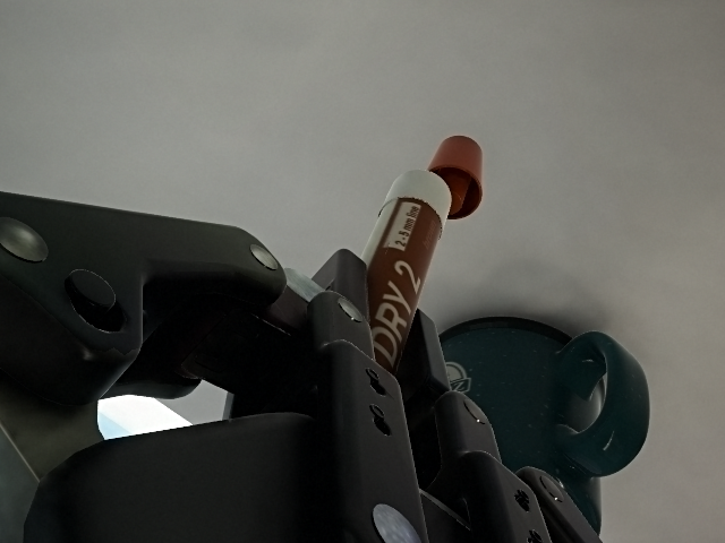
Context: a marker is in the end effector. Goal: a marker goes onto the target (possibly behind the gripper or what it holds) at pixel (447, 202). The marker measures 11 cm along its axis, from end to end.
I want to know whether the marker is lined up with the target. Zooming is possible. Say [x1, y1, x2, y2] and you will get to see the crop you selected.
[360, 130, 490, 260]
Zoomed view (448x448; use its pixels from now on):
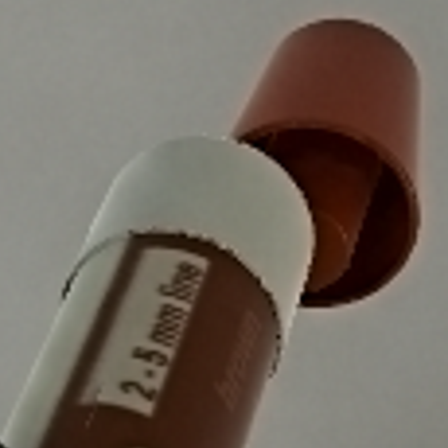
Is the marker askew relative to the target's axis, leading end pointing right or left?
Right
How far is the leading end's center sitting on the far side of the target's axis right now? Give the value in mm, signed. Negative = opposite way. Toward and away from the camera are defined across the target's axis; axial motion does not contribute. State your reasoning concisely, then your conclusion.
Leading end at [209, 226], target at [300, 250]
Gap along the axis ≈ 4.1 mm
Pushed straight on, it lands at [217, 201]
Its miss has a component of 26.4 px toward the camera
Scale that way ≈ 10.09 px/mm
Offset = 26.4 / 10.09 = 2.6 mm
Answer: -2.6
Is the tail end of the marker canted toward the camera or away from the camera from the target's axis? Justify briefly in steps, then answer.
If it were straight, the marker would be seen about 33° from end-on
It's seen about 30° from end-on
Its tail end leans 33 - 30 = 3° toward the camera, so its leading end points away from the camera
Answer: Toward
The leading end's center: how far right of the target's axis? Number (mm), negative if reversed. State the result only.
-7.9
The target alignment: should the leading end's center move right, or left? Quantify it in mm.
Right, 7.9 mm
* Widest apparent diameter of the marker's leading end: 214 px
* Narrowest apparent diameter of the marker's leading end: 186 px
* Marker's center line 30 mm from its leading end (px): [136, 421]
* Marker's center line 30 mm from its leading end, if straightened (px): [145, 438]
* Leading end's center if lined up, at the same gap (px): [294, 276]
